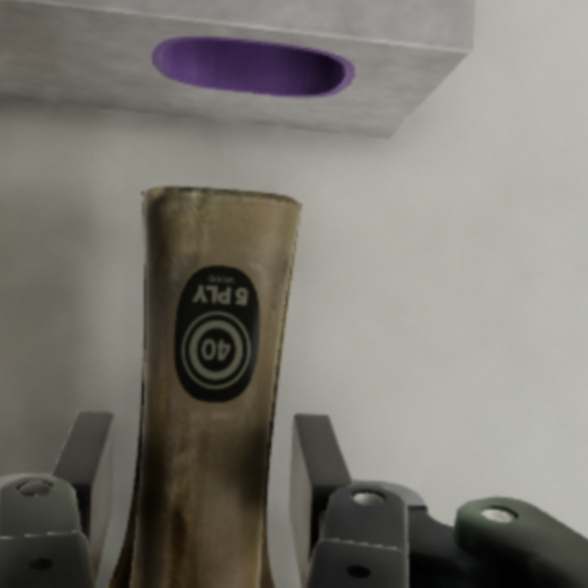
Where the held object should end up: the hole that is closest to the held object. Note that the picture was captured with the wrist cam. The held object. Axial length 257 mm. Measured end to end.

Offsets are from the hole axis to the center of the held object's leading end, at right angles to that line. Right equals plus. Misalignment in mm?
-4 mm
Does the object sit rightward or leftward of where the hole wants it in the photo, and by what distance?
Leftward, 4 mm
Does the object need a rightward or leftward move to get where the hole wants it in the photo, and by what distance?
Rightward, 4 mm
